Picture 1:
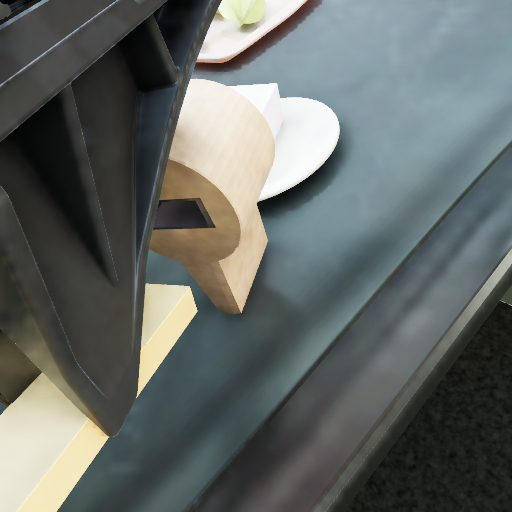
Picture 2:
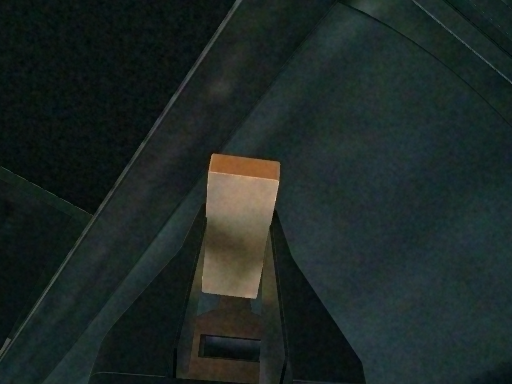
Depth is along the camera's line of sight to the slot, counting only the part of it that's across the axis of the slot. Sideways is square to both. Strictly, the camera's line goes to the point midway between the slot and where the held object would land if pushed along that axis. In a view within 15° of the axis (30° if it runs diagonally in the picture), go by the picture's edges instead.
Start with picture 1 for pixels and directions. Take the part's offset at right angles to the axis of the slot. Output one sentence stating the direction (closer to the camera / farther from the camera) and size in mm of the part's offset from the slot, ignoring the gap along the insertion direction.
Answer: The part is 3.9 mm farther from the camera.
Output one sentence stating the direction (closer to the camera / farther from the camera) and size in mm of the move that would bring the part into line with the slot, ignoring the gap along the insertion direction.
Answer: Move it 3.9 mm closer to the camera.
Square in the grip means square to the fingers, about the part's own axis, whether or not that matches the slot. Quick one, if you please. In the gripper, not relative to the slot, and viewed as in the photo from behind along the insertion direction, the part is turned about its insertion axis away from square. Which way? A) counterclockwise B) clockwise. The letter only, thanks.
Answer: B
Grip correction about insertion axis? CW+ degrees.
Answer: -2°
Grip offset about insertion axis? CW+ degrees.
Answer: +2°
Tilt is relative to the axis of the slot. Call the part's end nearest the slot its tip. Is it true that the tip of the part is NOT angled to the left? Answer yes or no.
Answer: yes
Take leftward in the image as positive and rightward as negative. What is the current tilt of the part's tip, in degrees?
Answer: -10°
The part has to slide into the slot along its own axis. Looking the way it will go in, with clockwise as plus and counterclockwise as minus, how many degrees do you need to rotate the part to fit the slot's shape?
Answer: -2°
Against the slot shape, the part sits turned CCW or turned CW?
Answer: CW
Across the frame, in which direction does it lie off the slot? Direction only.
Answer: right
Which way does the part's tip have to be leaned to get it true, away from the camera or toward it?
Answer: Toward
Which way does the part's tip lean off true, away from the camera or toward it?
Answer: Away
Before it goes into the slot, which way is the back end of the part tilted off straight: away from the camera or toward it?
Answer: The back end is tilted 13° toward the camera.
